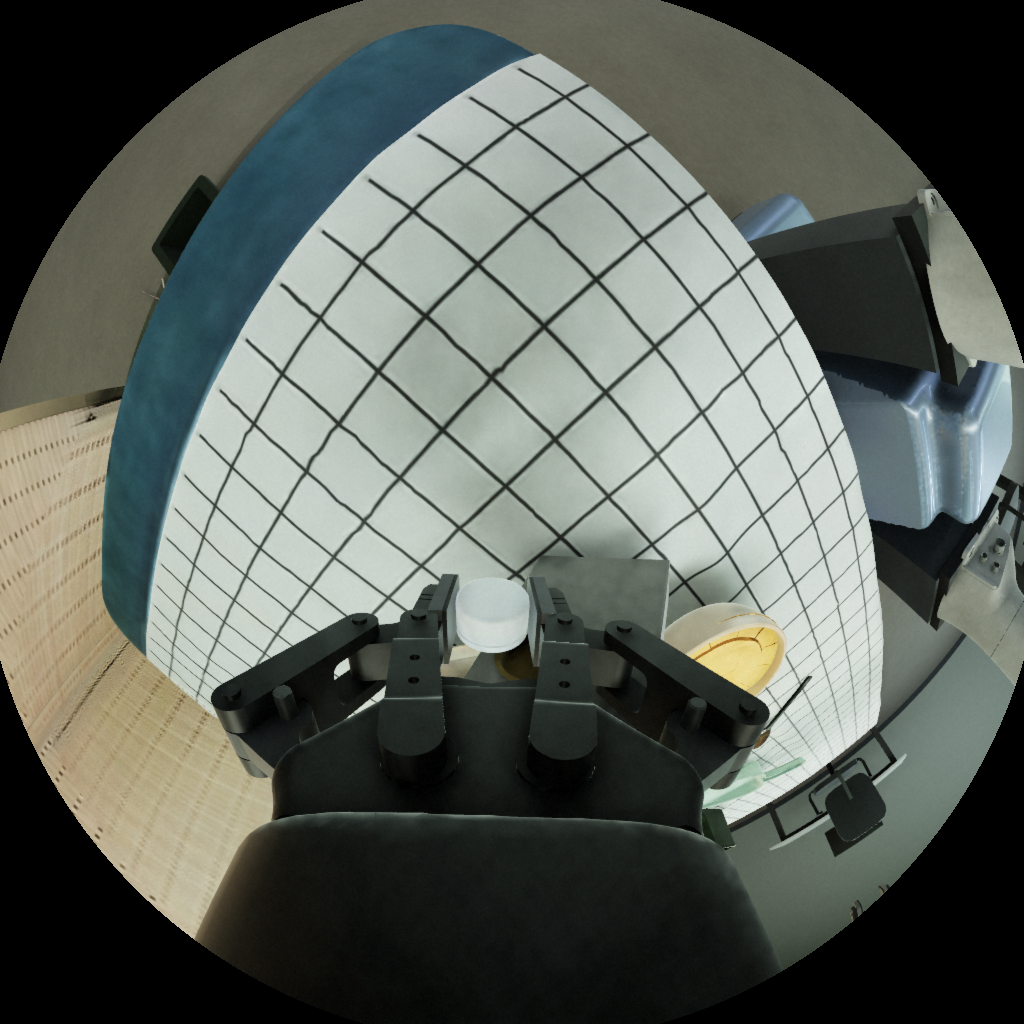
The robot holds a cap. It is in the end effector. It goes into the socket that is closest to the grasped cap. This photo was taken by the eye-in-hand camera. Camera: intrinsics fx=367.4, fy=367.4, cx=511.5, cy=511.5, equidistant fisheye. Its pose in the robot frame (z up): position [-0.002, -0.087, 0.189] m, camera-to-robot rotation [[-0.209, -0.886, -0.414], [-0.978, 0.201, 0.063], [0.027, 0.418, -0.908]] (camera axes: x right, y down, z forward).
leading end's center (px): [492, 627]
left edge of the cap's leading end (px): [456, 630]
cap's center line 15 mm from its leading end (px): [492, 600]
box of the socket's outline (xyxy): [500, 625, 573, 679]
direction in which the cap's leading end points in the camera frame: [-0.05, 0.91, 0.42]
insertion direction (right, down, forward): [0.21, 0.89, 0.41]
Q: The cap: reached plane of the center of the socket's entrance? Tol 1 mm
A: no
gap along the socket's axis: 15.0 mm
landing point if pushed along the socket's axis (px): [500, 650]
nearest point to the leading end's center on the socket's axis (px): [530, 627]
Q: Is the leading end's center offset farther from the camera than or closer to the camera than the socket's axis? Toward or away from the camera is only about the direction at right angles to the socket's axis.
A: farther
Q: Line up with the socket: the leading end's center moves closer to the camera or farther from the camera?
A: closer
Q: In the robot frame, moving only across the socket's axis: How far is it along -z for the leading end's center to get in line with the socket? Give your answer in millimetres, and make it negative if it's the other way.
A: -4.1
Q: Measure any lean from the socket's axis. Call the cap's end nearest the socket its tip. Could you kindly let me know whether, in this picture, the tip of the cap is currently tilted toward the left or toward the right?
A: The tip is tilted toward the left.
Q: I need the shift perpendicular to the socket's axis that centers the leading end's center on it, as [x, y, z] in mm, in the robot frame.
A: [0.0, -16.4, 4.1]
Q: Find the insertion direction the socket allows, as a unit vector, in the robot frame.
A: [-1.00, 0.00, 0.00]
